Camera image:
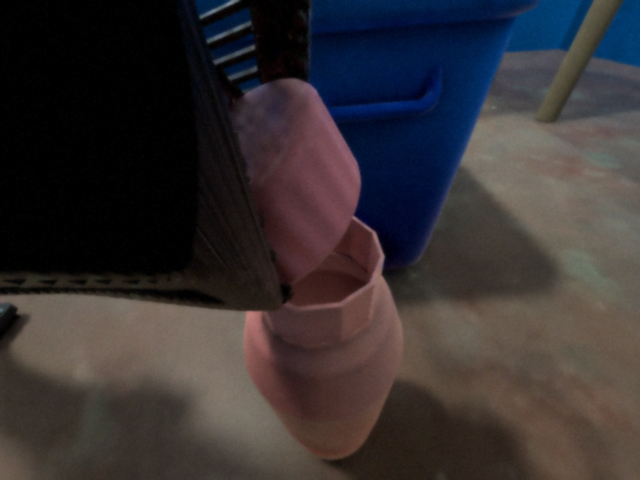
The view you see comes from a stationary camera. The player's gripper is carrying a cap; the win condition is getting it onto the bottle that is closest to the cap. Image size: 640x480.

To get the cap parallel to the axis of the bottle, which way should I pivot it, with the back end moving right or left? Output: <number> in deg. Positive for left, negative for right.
-29

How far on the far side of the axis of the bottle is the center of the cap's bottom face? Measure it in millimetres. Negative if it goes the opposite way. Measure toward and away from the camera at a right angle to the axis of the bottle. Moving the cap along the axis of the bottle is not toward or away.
2

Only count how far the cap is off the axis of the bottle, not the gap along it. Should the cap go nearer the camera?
Yes

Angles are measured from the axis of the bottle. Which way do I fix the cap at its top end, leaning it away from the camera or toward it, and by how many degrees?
Away from the camera, 7°

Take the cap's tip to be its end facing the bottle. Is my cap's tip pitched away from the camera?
Yes.

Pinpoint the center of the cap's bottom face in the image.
x=283, y=213

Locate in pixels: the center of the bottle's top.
x=313, y=250

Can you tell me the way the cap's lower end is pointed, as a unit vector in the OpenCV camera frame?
[0.50, 0.48, 0.72]

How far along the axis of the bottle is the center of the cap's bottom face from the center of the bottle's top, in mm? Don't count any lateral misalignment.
16 mm

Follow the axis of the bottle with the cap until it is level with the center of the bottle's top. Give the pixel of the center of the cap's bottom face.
x=290, y=249
